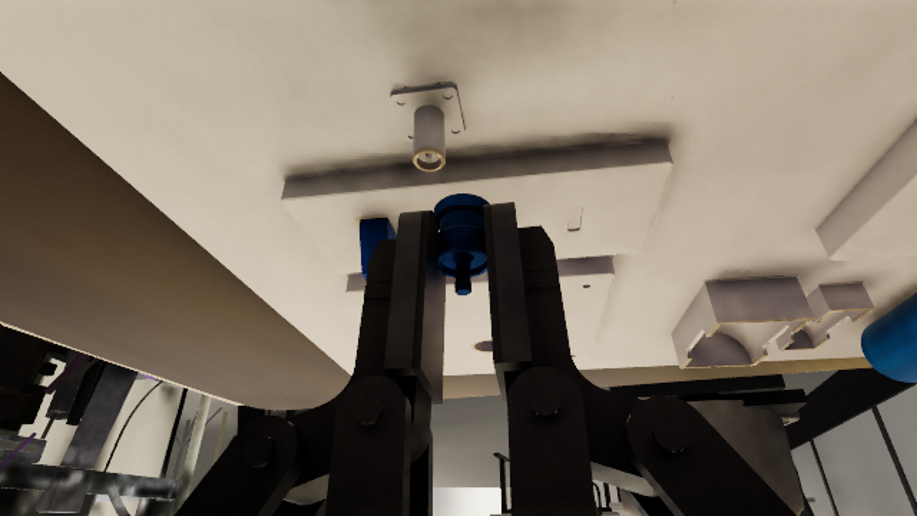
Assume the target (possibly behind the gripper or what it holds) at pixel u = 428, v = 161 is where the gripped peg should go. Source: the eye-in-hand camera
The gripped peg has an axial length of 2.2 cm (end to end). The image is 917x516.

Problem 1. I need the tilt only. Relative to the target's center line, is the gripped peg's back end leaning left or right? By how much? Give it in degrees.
0°
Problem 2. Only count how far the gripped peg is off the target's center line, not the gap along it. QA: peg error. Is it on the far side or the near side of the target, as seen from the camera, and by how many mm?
Far side, 1.3 mm
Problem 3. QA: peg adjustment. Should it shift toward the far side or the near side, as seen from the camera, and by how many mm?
Near side, 1.3 mm
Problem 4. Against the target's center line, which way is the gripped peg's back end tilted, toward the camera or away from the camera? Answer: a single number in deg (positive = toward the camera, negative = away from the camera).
1
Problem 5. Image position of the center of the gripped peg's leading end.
(463, 209)
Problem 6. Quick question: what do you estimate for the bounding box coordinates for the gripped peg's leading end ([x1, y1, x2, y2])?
[433, 192, 492, 226]
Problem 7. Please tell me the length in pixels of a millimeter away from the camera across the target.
2.7
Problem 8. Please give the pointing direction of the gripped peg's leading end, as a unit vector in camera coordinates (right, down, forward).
[0.00, -0.87, 0.50]
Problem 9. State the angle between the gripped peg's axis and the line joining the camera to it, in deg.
54°
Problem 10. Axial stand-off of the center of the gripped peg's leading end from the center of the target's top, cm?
1.35 cm
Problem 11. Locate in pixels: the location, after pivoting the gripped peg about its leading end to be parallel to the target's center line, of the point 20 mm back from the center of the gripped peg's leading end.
(463, 285)
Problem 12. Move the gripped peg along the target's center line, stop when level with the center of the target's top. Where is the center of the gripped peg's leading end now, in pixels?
(462, 165)
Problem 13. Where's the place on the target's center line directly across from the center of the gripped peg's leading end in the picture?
(427, 206)
